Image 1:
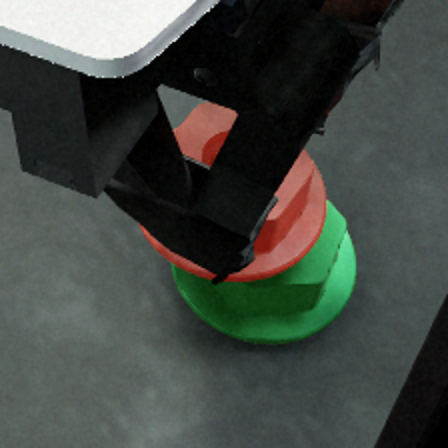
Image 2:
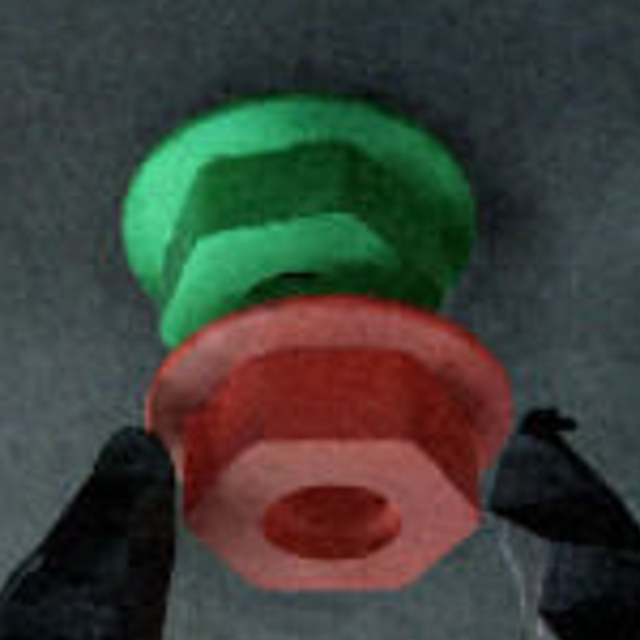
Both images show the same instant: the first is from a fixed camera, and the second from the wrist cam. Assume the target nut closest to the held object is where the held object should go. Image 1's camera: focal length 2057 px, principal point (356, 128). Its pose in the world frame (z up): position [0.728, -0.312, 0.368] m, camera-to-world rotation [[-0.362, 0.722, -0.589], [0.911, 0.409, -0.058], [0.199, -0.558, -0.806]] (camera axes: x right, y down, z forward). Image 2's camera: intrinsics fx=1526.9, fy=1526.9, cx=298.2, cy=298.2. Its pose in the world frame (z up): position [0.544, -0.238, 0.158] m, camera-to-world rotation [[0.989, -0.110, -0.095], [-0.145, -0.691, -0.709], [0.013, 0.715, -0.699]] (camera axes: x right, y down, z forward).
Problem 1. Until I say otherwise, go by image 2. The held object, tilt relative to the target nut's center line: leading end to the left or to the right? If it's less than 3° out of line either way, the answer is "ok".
ok

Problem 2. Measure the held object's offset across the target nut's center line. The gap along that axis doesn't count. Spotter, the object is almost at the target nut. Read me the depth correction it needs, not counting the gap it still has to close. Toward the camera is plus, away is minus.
+9 mm

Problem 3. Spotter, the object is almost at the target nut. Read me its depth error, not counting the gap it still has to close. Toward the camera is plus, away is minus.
-9 mm

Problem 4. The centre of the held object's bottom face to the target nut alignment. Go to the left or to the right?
Left

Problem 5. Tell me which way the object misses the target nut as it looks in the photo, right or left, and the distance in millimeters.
Right, 2 millimeters
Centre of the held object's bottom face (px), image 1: (229, 201)
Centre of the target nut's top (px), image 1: (275, 226)
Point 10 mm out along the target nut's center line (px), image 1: (284, 197)
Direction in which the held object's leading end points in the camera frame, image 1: [-0.16, 0.59, 0.79]
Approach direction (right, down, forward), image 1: [-0.20, 0.56, 0.81]
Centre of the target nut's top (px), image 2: (301, 319)
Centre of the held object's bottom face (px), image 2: (329, 409)
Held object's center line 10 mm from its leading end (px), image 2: (331, 497)
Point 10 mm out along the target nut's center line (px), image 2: (303, 402)
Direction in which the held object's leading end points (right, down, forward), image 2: [-0.01, -0.75, 0.66]
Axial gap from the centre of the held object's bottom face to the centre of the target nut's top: 3 mm
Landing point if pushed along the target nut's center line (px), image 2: (328, 381)
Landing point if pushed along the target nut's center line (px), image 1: (226, 211)
